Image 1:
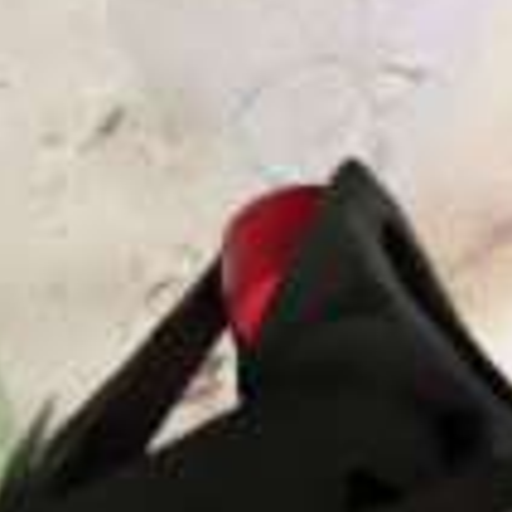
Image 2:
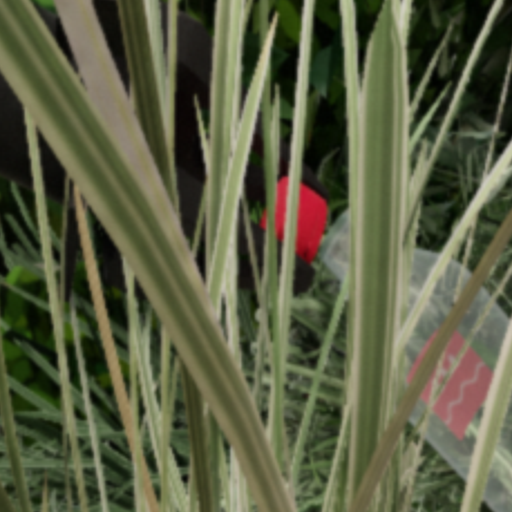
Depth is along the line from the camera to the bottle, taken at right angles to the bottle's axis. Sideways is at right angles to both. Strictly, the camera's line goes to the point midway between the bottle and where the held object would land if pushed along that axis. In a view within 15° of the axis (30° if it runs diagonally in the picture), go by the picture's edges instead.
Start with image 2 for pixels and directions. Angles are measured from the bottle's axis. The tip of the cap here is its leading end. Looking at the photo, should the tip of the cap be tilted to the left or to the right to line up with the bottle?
To the left.
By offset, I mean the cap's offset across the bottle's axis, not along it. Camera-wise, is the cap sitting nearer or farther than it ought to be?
nearer
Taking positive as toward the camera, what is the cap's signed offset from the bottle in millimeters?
+5 mm
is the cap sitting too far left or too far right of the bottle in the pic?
too far left
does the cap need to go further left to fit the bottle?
no
